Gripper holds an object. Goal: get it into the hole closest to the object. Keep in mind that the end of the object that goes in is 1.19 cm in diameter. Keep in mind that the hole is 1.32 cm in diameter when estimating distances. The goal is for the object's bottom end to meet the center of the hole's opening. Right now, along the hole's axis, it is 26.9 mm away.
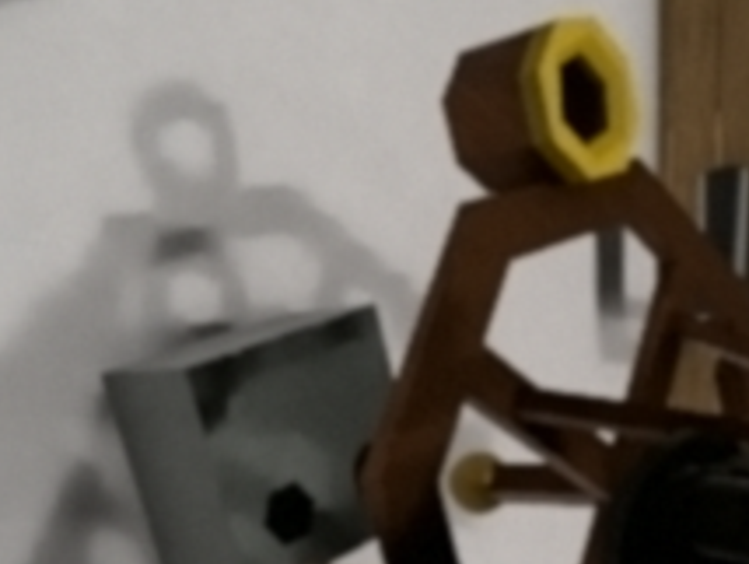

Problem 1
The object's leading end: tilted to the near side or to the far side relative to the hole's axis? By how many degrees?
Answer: Near side, 0.6 degrees
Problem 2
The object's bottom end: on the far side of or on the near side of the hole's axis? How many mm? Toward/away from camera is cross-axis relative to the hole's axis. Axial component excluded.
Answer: Near side, 3.2 mm
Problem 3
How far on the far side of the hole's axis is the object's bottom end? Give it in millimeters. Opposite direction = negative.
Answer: -3.2
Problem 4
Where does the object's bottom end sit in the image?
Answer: [457, 482]
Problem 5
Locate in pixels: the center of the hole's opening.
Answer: [377, 470]
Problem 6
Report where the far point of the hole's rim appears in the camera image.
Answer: [401, 471]
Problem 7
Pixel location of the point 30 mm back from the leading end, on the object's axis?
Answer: [581, 485]
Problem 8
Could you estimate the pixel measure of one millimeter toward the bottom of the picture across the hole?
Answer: 4.8
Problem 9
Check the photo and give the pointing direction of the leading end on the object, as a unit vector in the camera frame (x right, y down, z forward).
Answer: [-0.76, 0.03, 0.65]
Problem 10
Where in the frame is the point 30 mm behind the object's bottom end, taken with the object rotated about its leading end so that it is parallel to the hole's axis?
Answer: [580, 488]
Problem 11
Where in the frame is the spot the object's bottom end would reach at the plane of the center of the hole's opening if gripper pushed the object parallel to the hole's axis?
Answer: [365, 477]
